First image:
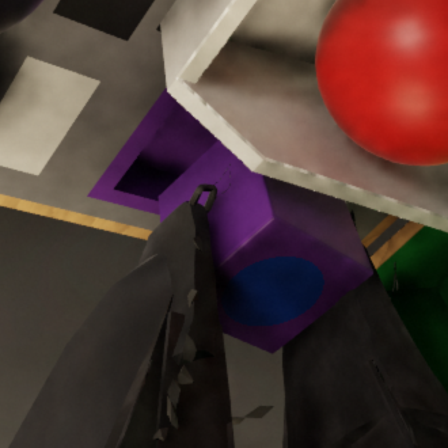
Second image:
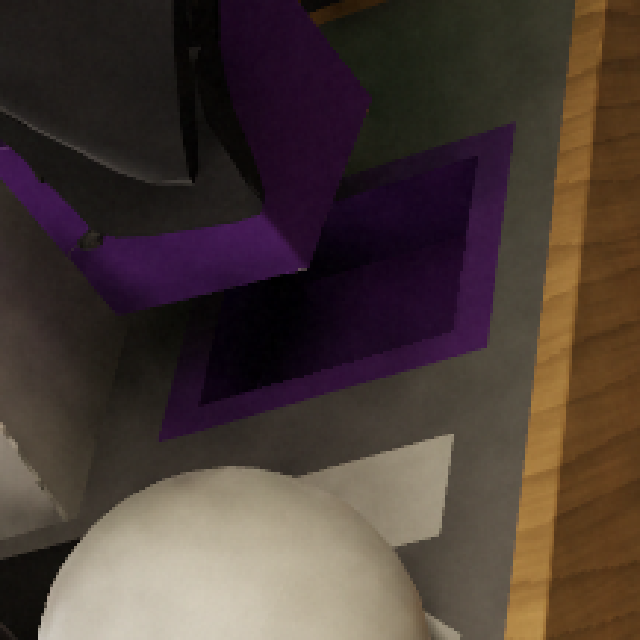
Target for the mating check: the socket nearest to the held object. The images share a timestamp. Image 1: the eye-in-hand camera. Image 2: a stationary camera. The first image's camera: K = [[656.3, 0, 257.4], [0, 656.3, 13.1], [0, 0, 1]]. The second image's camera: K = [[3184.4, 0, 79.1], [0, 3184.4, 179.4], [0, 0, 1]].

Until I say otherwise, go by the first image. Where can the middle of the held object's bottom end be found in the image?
(246, 183)
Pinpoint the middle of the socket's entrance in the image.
(206, 163)
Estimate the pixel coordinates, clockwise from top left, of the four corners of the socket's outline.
(182, 96), (300, 140), (226, 220), (111, 187)
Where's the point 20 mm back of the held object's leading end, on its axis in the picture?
(270, 280)
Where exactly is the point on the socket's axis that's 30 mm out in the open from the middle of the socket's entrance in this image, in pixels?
(230, 320)
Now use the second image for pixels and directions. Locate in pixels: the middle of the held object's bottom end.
(246, 209)
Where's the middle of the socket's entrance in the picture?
(340, 279)
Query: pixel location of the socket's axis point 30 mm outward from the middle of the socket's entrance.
(184, 26)
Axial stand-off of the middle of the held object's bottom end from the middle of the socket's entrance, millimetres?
8 mm
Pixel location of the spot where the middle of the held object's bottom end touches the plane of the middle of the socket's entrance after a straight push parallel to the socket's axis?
(286, 274)
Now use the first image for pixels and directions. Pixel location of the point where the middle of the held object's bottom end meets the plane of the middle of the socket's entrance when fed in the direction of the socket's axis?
(239, 147)
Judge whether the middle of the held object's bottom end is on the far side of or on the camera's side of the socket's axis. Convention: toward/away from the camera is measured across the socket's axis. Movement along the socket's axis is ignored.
camera's side
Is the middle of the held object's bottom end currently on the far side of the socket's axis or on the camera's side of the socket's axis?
camera's side
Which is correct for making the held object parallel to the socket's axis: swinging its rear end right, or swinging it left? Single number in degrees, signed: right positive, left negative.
-1
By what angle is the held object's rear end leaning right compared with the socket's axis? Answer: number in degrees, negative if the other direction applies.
+1
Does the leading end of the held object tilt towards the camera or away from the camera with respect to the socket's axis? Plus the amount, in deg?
away, 6 deg
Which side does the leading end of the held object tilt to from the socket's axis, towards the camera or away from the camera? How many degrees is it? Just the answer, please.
away, 6 deg
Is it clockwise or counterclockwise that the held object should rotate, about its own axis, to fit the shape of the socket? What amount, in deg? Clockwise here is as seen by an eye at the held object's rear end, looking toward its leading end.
counterclockwise, 11 deg
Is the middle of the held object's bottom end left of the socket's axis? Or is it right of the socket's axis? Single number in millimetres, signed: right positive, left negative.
+6
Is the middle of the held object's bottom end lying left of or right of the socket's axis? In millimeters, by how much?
right, 6 mm
